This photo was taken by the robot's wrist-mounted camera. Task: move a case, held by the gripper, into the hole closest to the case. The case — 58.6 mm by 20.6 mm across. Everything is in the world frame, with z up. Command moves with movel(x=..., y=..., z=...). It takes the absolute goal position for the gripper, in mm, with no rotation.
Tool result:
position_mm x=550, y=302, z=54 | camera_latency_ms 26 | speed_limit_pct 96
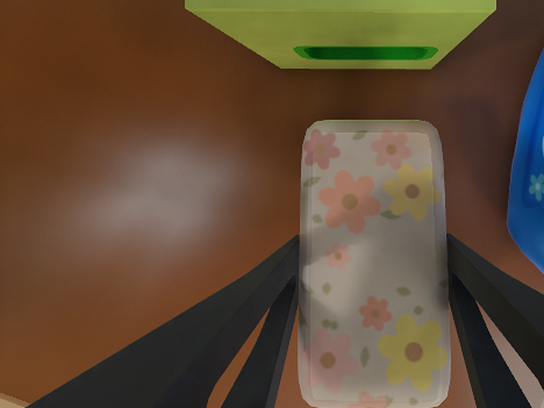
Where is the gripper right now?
x=550, y=302, z=54
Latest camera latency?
26 ms
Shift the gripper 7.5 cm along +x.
movel(x=625, y=302, z=54)
